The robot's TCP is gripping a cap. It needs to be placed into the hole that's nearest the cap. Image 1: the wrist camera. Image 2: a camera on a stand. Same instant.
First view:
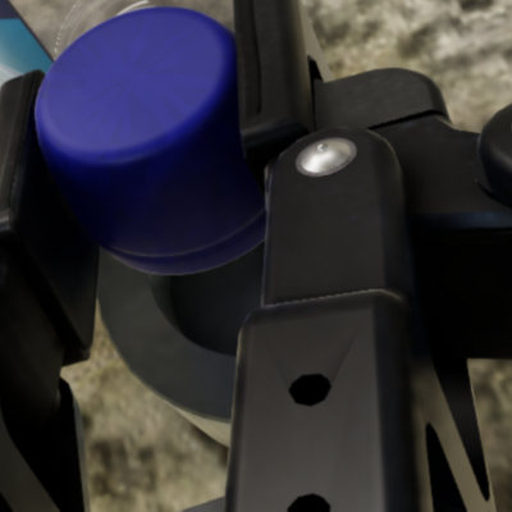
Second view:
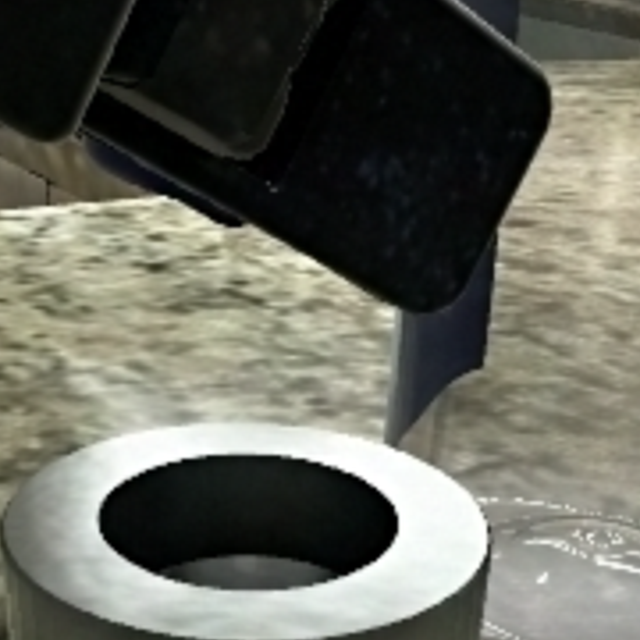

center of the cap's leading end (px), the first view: x=193, y=185
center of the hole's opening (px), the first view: x=243, y=254
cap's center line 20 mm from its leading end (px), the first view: x=143, y=86
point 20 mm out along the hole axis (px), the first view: x=211, y=208
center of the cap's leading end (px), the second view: x=241, y=207
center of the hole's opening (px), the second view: x=251, y=515
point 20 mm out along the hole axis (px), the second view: x=254, y=334
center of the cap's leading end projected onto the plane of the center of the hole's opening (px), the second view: x=239, y=520
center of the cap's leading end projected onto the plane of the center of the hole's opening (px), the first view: x=247, y=263

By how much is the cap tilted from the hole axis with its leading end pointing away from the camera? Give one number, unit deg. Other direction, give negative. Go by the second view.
-7

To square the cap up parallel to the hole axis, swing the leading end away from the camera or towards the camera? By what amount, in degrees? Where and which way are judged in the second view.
away, 7°

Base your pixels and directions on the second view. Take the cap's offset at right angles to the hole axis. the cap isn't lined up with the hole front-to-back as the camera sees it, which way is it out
forward, toward the camera

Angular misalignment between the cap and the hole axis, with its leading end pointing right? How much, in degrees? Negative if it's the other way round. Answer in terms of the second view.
-14

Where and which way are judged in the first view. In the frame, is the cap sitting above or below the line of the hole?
Below
